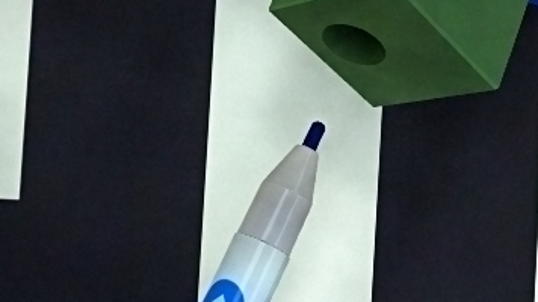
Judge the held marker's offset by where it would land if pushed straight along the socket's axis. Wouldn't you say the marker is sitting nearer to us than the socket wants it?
No
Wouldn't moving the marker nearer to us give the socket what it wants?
Yes
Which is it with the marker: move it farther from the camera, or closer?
Move it closer to the camera, 6.4 mm.
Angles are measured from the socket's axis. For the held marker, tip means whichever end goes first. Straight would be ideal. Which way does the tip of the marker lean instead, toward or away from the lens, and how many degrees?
Toward the lens, 11.2°
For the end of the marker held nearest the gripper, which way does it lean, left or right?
left
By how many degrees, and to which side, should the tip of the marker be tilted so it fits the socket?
2.2° to the left
